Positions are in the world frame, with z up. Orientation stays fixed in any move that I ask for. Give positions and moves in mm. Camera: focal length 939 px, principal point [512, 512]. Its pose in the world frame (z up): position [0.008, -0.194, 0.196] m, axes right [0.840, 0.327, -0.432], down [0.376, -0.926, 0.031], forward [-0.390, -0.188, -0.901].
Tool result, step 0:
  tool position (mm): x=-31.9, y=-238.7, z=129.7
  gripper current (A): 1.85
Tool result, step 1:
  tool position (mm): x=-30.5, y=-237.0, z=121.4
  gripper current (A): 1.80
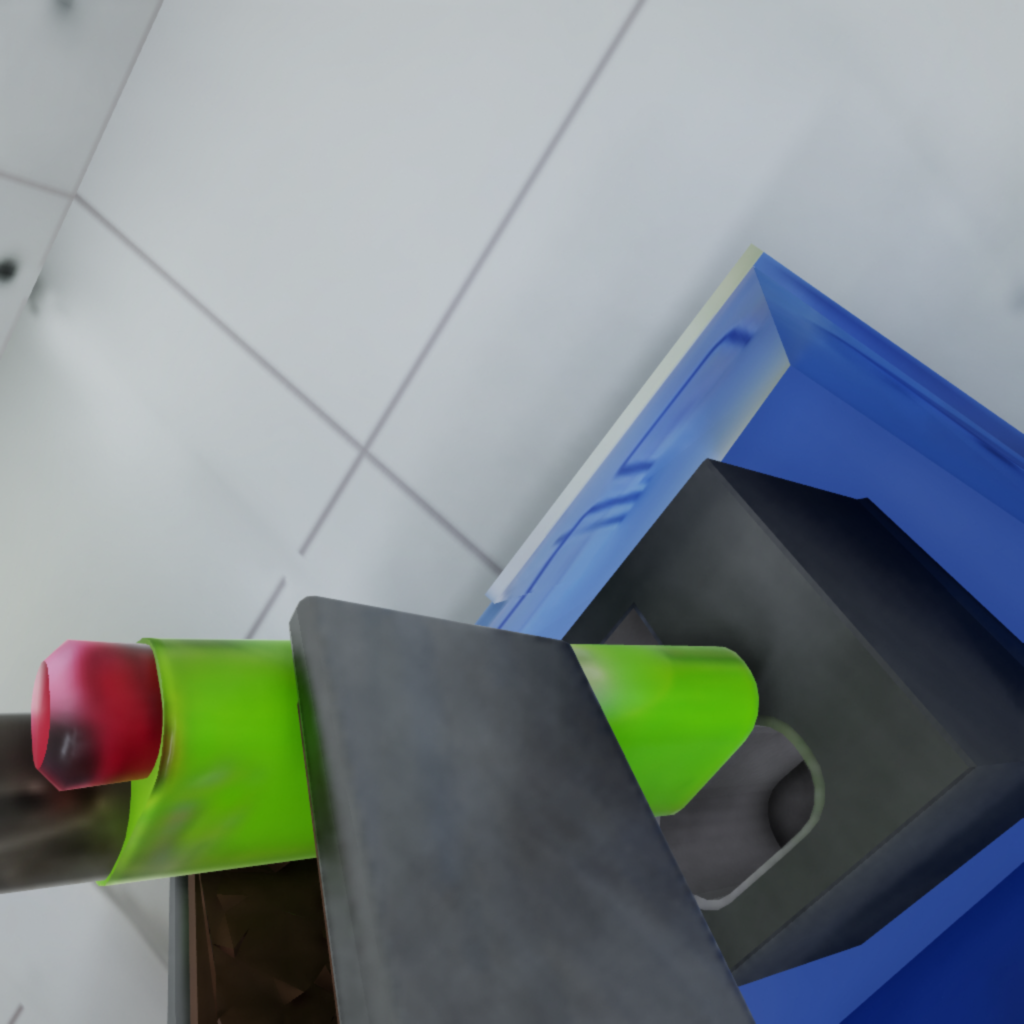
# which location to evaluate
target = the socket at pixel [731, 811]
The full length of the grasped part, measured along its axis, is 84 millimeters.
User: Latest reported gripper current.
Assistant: 1.80 A

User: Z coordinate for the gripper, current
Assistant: 121.4 mm

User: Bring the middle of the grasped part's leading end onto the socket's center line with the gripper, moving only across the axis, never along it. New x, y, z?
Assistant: x=-25.7, y=-246.5, z=123.6

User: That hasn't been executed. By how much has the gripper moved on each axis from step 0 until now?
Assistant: x=1.4, y=1.7, z=-8.3
